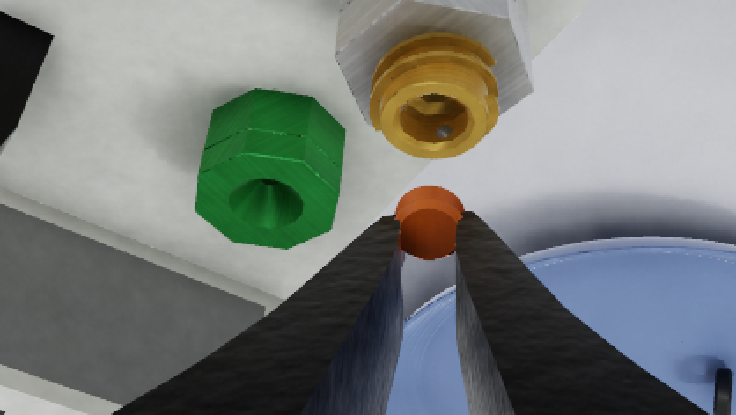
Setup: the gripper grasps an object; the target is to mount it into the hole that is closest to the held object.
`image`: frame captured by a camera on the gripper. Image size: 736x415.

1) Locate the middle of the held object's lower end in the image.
(430, 212)
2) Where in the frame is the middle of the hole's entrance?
(433, 122)
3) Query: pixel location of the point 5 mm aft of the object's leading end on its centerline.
(429, 228)
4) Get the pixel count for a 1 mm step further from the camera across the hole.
3.9
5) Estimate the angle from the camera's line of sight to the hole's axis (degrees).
45 degrees
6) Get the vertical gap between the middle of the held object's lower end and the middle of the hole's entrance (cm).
1.95 cm
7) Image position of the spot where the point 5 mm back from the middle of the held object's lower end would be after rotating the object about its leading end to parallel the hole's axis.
(429, 235)
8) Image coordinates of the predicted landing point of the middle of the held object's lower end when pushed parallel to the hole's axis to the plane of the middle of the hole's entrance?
(432, 130)
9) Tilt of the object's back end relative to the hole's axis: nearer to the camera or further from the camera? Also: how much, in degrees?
nearer, 18 degrees
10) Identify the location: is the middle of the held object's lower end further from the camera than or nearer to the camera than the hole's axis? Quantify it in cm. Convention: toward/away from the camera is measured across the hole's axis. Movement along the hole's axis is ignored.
further, 0.20 cm
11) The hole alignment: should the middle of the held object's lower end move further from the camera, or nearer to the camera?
nearer
